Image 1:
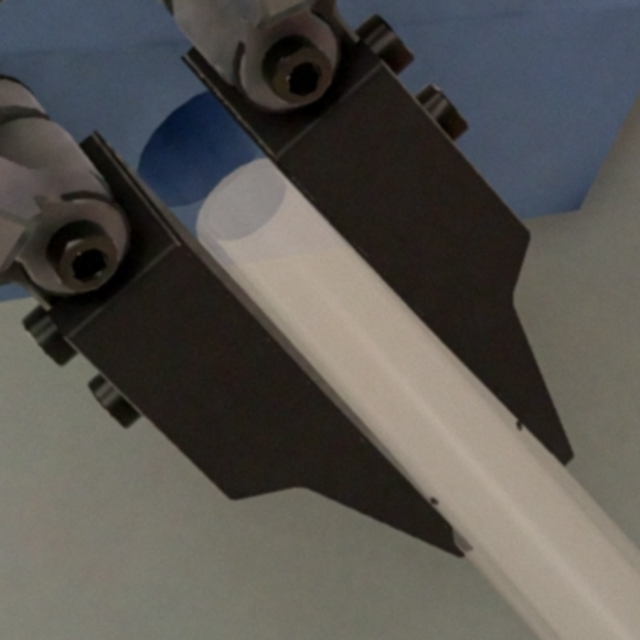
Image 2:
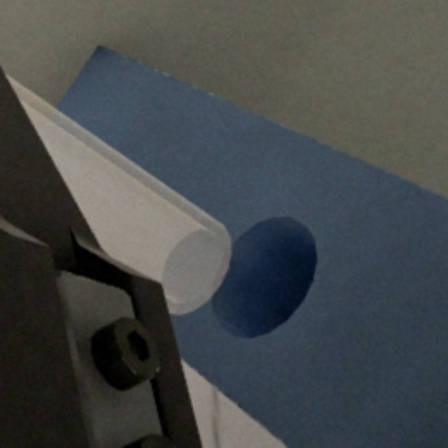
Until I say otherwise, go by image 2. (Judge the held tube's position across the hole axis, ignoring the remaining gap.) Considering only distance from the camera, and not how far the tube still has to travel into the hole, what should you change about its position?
Move it farther from the camera
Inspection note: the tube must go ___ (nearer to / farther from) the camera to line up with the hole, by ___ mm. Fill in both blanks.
Farther from, 5.9 mm
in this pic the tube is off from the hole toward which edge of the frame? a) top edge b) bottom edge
b
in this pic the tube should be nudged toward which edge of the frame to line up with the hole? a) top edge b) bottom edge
a
